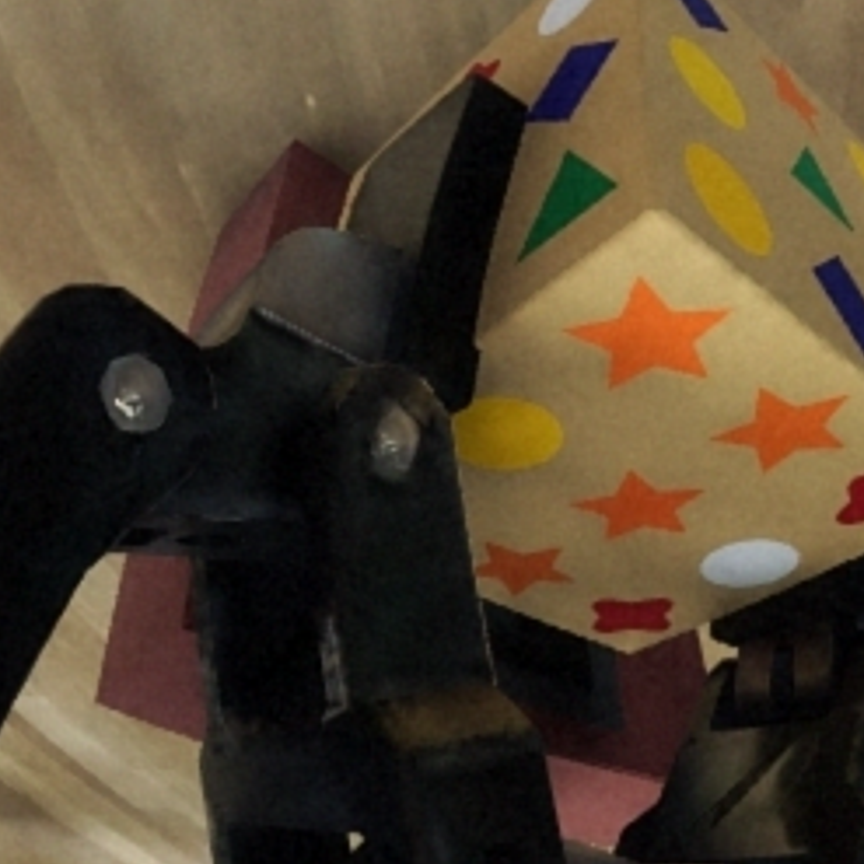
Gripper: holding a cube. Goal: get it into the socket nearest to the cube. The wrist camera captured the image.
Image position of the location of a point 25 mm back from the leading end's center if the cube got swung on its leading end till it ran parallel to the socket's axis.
(610, 306)

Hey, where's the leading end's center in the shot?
(481, 413)

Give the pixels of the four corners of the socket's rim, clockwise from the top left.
(316, 284), (562, 431), (595, 697), (273, 573)

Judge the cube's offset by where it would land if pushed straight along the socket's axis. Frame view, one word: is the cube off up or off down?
up

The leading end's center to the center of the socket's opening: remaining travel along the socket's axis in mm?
21 mm

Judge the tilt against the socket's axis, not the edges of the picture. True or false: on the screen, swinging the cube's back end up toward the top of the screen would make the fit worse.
False

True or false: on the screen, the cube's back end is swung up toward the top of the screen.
False

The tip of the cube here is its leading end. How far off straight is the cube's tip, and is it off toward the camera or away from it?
7°, away from the camera

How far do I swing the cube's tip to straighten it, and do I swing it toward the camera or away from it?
7°, toward the camera

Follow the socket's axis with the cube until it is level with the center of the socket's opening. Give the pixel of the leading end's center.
(391, 487)

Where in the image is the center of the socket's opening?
(448, 488)

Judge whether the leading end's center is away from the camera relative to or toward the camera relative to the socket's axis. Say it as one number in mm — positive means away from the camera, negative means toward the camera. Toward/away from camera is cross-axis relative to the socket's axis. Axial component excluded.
-11

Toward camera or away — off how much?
11 mm toward the camera.
